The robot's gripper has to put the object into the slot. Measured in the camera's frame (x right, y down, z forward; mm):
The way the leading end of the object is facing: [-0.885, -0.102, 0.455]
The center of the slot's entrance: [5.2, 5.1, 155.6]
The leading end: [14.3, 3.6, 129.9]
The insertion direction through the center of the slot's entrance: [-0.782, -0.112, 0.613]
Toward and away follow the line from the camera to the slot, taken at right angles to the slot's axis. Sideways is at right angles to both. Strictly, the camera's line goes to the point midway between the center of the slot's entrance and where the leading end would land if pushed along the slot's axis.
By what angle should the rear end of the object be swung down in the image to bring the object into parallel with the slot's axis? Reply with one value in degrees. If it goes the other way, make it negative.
+2
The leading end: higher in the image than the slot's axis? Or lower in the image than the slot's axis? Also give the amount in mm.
2 mm higher
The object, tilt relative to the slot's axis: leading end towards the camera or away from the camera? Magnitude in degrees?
11° towards
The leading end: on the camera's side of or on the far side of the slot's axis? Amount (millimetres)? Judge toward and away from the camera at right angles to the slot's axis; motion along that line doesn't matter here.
15 mm to the camera's side
